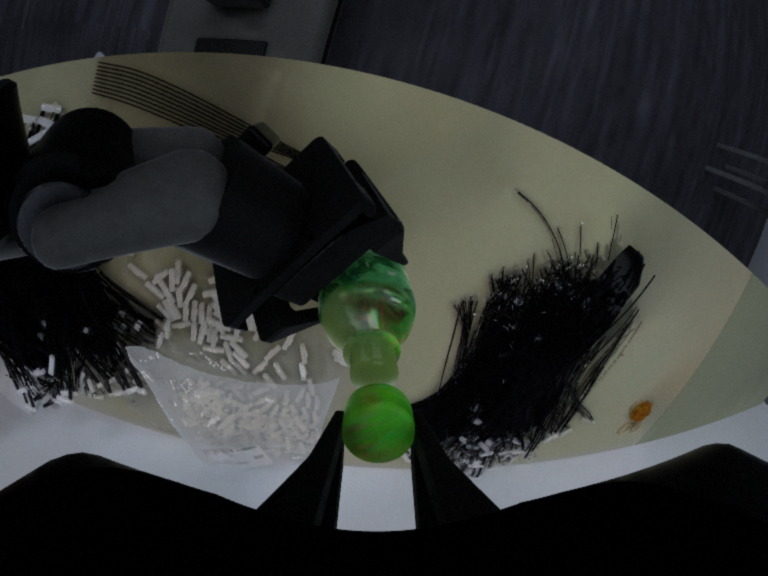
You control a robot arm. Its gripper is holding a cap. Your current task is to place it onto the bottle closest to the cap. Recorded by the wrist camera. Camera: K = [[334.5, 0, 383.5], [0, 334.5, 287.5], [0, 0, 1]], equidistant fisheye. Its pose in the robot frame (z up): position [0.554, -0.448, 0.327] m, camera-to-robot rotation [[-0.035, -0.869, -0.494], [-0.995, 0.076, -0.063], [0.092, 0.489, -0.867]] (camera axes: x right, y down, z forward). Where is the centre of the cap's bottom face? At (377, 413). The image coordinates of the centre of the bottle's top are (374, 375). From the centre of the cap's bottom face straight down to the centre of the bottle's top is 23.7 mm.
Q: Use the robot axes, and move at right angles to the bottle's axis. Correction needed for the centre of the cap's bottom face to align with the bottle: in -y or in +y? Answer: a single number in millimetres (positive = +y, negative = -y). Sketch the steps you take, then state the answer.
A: Move right ≈ 0.2 mm, along [0.02, -1.00, 0.00]
Move away from the camera ≈ -0.5 mm, along [-1.00, -0.02, 0.00]
y: 0.2 × -1.0 + -0.5 × -0.02 = -0.2 mm
=> -0.2
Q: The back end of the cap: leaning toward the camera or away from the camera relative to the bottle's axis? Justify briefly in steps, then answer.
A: If it were straight, the cap would be seen about 51° from end-on
It's seen about 27° from end-on
Its back end leans 51 - 27 = 24° toward the camera, so its leading end points away from the camera
=> toward
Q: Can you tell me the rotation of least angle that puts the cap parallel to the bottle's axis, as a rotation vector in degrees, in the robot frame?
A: [3, -24, 0]
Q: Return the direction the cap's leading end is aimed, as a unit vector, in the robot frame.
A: [-0.40, -0.04, -0.92]
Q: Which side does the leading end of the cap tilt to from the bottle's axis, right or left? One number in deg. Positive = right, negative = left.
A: 2
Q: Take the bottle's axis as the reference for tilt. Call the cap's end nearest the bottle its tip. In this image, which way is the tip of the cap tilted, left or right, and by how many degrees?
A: Right, 2 degrees
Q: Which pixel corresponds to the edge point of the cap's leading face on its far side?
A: (380, 441)
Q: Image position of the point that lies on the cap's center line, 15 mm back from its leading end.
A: (378, 429)
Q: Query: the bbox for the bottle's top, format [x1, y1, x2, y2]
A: [349, 357, 398, 392]
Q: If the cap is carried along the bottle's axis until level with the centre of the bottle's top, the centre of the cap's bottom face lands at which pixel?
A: (374, 376)
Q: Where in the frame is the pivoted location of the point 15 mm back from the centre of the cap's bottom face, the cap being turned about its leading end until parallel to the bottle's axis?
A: (380, 440)
